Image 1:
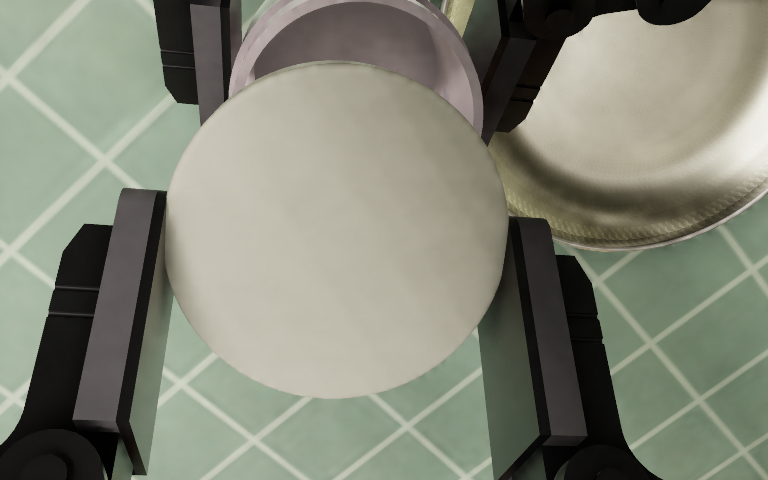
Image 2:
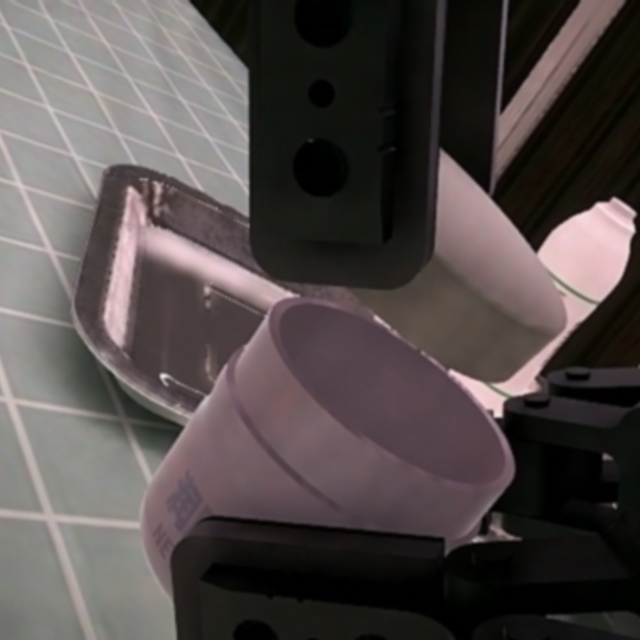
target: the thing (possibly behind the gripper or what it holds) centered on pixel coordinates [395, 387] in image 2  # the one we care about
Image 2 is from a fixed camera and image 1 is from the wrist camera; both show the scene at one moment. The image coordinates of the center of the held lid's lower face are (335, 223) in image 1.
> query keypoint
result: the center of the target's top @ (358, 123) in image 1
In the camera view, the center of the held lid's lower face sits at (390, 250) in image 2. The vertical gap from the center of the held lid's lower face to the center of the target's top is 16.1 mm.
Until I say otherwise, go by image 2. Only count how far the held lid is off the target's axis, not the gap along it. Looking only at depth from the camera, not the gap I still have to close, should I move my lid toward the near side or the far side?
Toward the near side.
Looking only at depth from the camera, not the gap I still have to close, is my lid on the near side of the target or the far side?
It's on the far side.
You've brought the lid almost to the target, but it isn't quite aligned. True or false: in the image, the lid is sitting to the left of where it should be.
True
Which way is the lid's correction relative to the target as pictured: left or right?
Right
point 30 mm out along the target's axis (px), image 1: (373, 182)
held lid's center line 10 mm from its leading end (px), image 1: (339, 239)
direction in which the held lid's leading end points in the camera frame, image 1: [-0.12, -0.26, 0.96]
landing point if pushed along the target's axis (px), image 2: (334, 333)
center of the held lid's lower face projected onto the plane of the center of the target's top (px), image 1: (332, 188)
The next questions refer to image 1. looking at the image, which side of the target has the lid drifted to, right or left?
left
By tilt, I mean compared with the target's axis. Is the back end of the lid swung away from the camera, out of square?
No
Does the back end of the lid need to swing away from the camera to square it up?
Yes
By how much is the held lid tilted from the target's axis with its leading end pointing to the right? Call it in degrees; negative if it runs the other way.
-2
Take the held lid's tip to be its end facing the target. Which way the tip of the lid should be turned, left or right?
It should be turned to the right.
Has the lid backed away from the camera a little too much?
Yes
